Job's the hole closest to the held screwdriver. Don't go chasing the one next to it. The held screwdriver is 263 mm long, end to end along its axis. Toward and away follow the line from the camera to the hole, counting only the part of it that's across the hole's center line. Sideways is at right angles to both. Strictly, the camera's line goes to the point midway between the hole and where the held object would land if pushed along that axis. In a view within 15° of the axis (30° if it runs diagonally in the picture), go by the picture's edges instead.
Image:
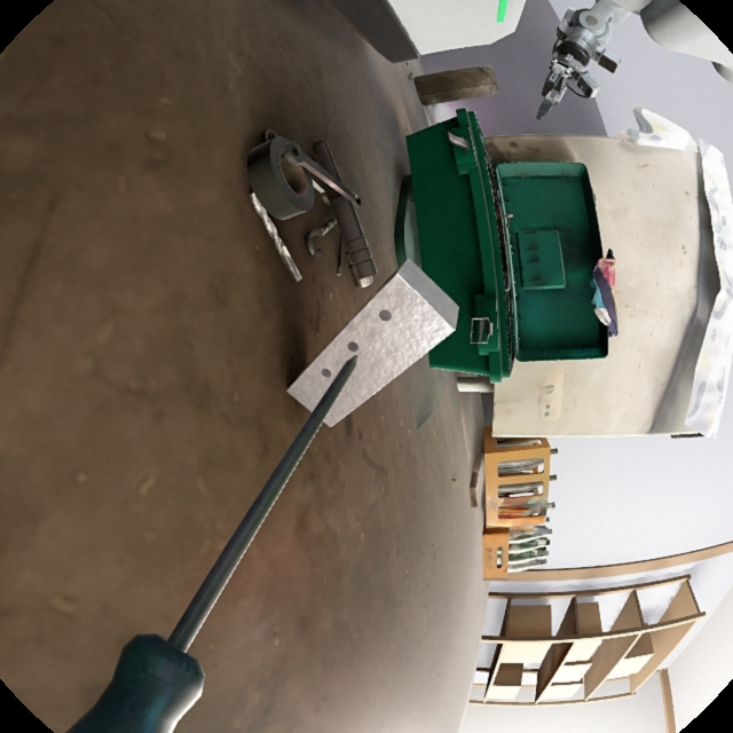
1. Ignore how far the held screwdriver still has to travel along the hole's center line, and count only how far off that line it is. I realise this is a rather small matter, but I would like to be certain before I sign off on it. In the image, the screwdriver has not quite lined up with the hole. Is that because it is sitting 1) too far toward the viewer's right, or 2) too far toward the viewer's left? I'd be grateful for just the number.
1
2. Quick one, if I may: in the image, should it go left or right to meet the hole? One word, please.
left
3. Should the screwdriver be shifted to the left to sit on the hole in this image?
Yes
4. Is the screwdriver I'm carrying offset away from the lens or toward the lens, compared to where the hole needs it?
It's offset toward the lens.
